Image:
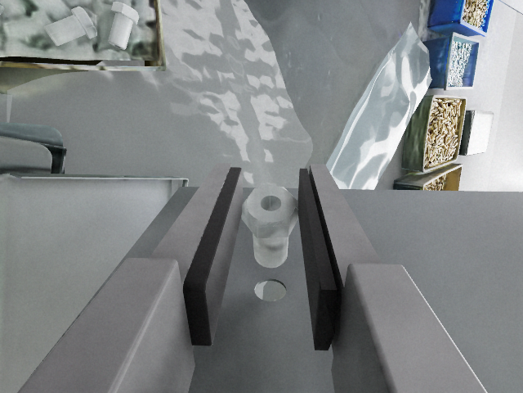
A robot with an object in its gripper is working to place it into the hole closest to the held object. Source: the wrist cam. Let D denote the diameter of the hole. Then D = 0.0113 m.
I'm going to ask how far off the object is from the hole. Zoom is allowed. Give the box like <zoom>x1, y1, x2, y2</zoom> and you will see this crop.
<zoom>150, 150, 330, 330</zoom>
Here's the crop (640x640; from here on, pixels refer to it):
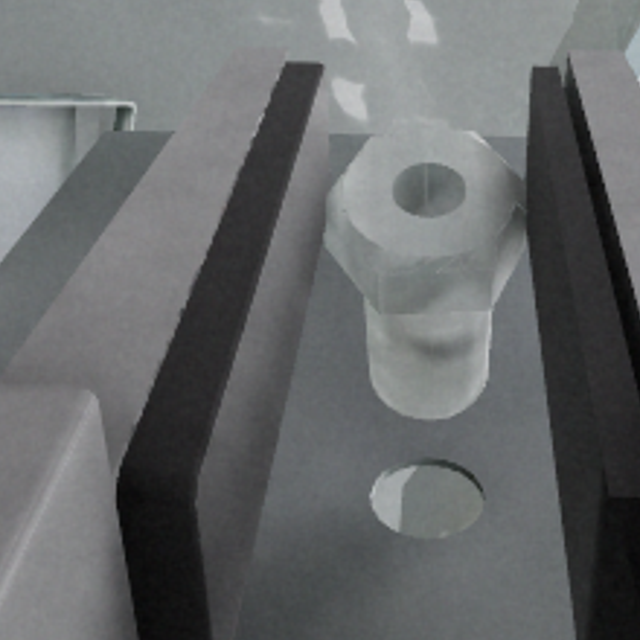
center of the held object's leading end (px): (428, 372)
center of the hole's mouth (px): (427, 497)
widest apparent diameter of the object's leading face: 117 px
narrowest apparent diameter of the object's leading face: 99 px
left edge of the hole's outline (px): (370, 496)
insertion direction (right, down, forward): [0.01, 0.91, 0.42]
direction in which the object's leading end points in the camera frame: [0.02, 0.70, 0.71]
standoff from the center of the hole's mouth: 15.3 mm
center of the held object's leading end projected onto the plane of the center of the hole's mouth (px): (427, 498)
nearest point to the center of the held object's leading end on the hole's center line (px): (428, 370)
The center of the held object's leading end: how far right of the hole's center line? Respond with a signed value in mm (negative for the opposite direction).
0.0
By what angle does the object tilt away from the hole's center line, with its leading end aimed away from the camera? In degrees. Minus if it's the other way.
20.7
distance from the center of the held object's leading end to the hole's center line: 0.2 mm
